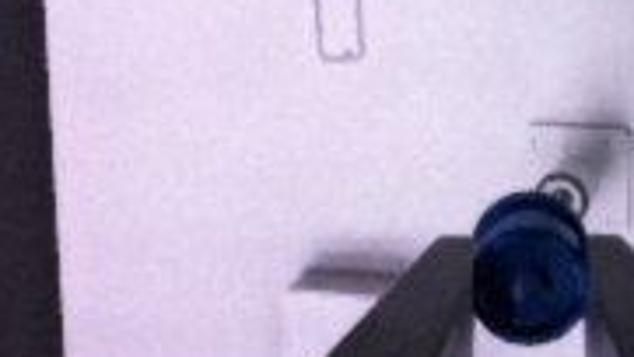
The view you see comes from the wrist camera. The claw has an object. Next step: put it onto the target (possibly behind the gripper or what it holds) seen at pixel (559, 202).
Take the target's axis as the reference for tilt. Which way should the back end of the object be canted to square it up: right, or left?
It should be canted left.
